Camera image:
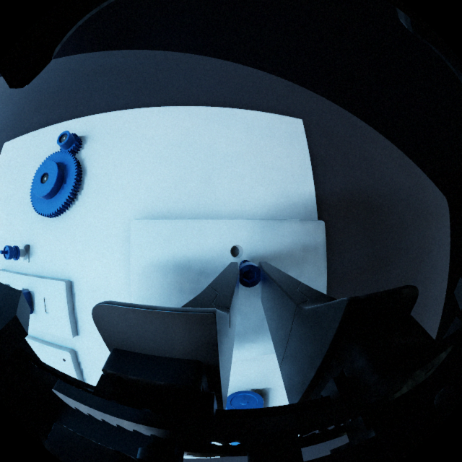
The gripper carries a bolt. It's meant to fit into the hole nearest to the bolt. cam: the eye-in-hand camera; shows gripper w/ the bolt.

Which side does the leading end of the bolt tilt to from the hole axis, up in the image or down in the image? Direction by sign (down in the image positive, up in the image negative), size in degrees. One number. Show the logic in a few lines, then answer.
Leading end at (245, 265)
20 mm back along its center line: (248, 272)
If it were straight, that would be at (253, 267)
The difference has a component of 4.9 px down in the image
At about 1.81 px/mm, that's 4.9 / 1.81 = 2.7 mm
Its back end leans asin(2.7 / 20) = 8° that way, so its leading end points up in the image
So: -8

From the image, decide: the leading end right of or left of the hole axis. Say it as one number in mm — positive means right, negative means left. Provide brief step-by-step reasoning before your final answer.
Leading end at (245, 265), hole at (237, 251)
Gap along the axis ≈ 9.2 mm
Pushed straight in, it lands at (242, 264)
Its miss has a component of 5.2 px right
Scale that way ≈ 1.42 px/mm
Offset = 5.2 / 1.42 = 3.7 mm
So: 3.7

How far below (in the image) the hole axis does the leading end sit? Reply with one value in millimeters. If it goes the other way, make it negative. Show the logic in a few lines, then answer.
Leading end at (245, 265), hole at (237, 251)
Gap along the axis ≈ 9.2 mm
Pushed straight in, it lands at (242, 264)
Its miss has a component of 13.6 px down in the image
Scale that way ≈ 1.44 px/mm
Offset = 13.6 / 1.44 = 9.4 mm
So: 9.4

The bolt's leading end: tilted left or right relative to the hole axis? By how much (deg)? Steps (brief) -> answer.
Leading end at (245, 265)
20 mm back along its center line: (248, 272)
If it were straight, that would be at (253, 267)
The difference has a component of 5.4 px left
At about 1.76 px/mm, that's 5.4 / 1.76 = 3.1 mm
Its back end leans asin(3.1 / 20) = 9° that way, so its leading end points right
So: 9 degrees right

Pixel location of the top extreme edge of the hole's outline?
(237, 244)

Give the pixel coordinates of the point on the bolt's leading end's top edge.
(245, 259)

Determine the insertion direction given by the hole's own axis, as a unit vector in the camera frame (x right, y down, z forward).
[-0.16, 0.11, 0.98]

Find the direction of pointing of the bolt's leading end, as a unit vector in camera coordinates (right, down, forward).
[-0.01, -0.02, 1.00]

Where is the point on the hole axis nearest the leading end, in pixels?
(239, 251)
